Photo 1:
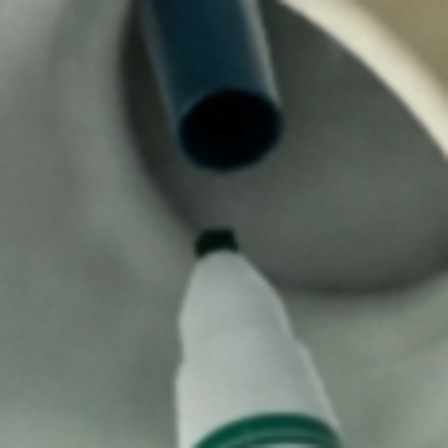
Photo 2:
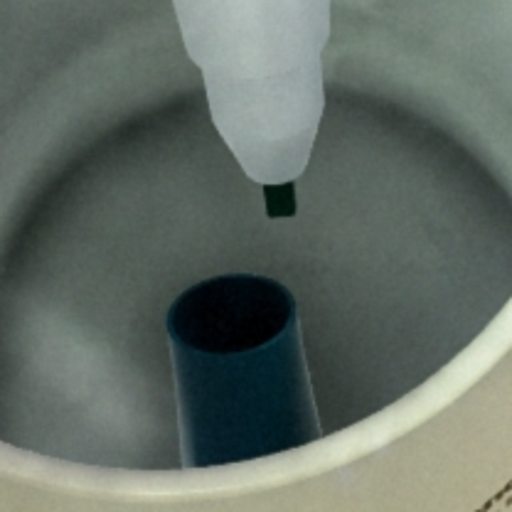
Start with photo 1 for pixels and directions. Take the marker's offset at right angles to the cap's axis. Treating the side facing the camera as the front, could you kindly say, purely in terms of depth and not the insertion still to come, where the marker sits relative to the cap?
Behind it

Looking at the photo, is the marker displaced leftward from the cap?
Yes

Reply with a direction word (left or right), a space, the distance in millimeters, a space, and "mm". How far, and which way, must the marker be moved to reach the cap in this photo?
right 4 mm

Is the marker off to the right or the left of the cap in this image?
The left
